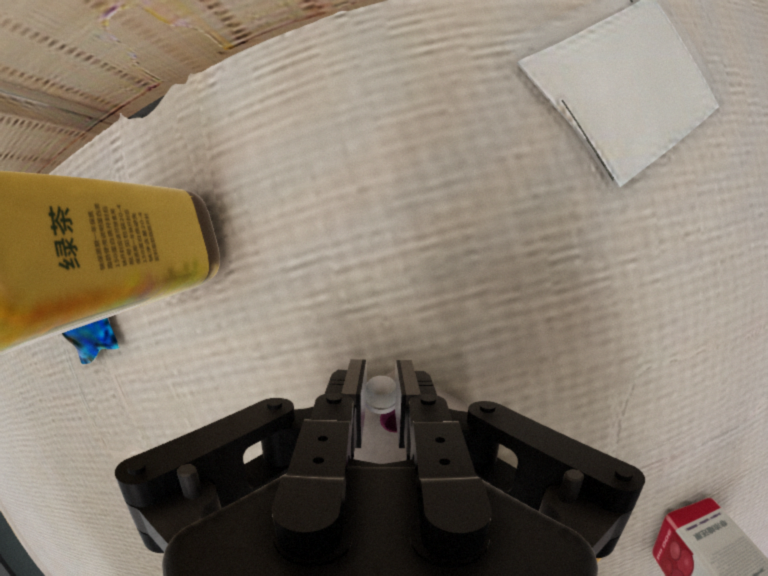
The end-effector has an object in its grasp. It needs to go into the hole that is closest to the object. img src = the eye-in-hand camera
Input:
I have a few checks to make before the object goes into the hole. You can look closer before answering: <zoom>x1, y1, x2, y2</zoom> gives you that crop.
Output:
<zoom>330, 360, 430, 460</zoom>
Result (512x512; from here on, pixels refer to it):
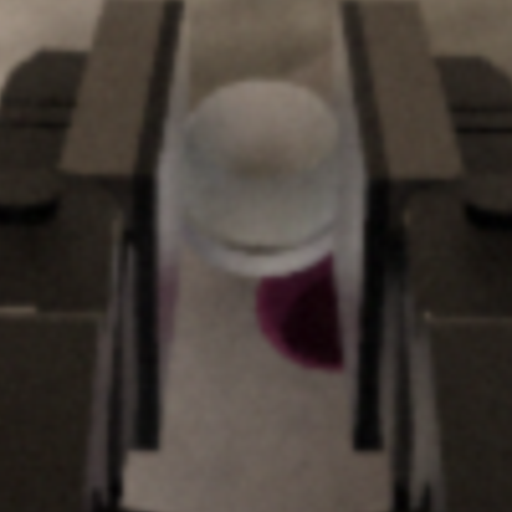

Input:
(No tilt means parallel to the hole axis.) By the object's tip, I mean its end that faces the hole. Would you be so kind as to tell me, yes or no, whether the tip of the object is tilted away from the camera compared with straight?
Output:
No

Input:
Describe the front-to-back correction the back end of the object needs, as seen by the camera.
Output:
Leaning toward the camera

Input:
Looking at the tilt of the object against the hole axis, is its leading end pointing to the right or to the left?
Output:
Left

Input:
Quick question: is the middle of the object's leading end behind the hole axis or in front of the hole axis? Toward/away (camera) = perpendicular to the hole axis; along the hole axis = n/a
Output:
In front

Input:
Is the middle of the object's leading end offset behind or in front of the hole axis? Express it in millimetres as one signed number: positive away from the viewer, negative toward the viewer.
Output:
-1.3

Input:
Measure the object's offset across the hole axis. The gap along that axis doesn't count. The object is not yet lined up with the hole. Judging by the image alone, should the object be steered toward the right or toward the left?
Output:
Toward the right
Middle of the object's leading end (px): (260, 217)
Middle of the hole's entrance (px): (346, 293)
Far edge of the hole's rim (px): (320, 233)
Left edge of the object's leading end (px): (179, 232)
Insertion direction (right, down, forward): [0.23, 0.77, 0.60]
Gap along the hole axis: 17.7 mm
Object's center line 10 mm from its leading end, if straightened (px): (231, 149)
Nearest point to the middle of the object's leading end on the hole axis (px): (303, 186)
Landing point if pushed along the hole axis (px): (307, 321)
